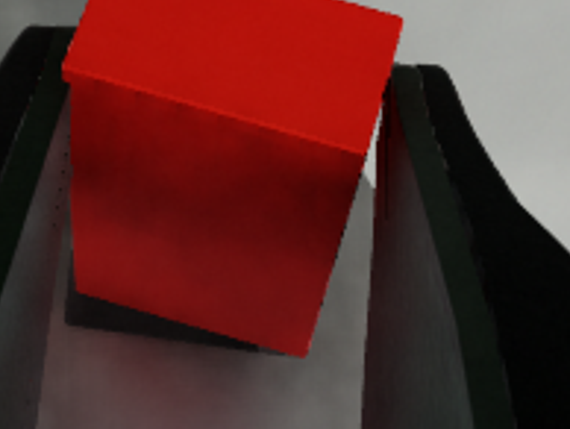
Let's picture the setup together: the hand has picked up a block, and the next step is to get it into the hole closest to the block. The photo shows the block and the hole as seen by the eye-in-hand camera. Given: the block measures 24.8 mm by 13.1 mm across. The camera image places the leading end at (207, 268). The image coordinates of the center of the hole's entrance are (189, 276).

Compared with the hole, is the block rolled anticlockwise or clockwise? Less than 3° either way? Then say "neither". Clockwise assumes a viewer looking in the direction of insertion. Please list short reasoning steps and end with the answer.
Across its leading end, its midline runs from (94, 235) to (321, 301)
Matched to the hole, that would run from (88, 261) to (325, 275)
So it's rolled about 14° clockwise
Answer: Clockwise
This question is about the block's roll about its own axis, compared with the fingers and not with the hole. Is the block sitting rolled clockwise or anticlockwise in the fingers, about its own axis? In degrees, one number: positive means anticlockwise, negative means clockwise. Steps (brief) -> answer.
Across its leading end, its midline runs from (94, 235) to (321, 301)
Square in the fingers, that would run from (89, 257) to (325, 279)
So it's rolled about 12° clockwise
Answer: -12
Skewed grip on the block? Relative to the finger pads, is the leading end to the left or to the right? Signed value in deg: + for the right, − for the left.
1
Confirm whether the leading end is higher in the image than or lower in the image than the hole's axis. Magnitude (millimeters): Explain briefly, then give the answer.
Leading end at (207, 268), hole at (189, 276)
Gap along the axis ≈ 4.5 mm
Pushed straight in, it lands at (195, 283)
Its miss has a component of 5.5 px toward the bottom of the picture
Scale that way ≈ 8.9 px/mm
Offset = 5.5 / 8.9 = 0.6 mm
Answer: Lower, 0.6 mm
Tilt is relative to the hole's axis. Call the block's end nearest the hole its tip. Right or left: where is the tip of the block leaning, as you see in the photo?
right
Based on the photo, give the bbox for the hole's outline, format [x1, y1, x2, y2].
[63, 194, 306, 359]
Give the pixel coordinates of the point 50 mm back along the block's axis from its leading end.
(236, 43)
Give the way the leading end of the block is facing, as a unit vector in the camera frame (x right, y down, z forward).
[-0.09, 0.50, 0.86]
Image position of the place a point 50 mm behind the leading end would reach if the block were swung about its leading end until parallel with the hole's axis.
(396, 56)
